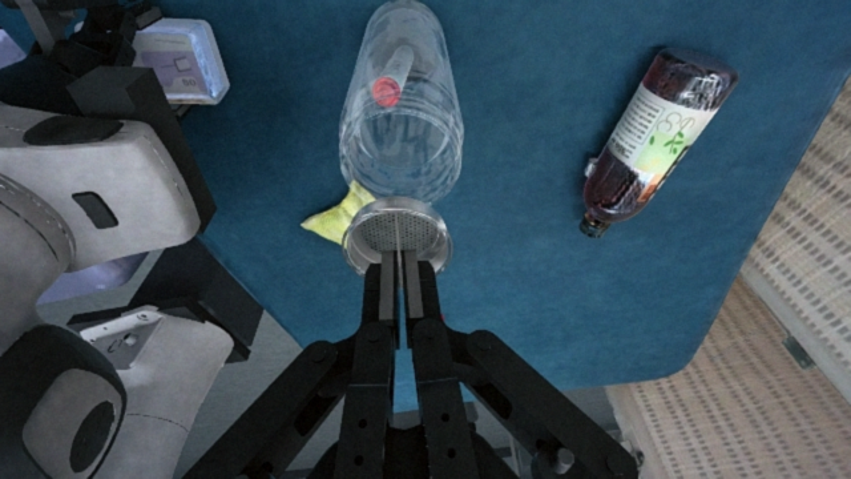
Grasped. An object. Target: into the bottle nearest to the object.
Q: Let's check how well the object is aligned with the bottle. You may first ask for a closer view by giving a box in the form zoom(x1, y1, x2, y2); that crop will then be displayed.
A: zoom(260, 70, 490, 300)
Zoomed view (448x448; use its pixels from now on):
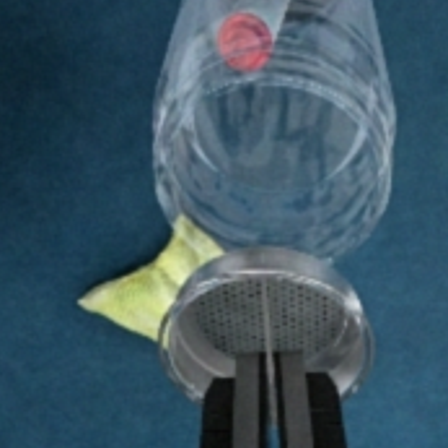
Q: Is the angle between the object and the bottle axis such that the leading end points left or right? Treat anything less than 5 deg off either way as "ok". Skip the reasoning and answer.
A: ok
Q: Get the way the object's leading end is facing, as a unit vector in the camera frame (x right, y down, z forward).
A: [-0.02, -0.69, 0.72]
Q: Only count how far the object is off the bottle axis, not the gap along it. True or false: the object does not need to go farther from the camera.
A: True
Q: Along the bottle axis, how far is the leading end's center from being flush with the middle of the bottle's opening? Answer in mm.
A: 22.7 mm
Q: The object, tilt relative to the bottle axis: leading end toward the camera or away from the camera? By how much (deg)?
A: away, 1 deg
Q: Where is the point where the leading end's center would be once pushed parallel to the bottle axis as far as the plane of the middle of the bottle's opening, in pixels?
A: (270, 258)
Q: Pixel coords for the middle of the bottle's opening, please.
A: (273, 187)
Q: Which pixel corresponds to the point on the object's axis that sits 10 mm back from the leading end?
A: (267, 344)
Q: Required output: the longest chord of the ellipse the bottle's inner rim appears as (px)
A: 215 px
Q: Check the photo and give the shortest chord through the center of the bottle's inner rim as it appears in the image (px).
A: 183 px
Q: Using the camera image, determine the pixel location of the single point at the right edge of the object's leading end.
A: (356, 319)
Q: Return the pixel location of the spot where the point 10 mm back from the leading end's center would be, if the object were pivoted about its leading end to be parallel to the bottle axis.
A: (267, 344)
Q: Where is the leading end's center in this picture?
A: (268, 315)
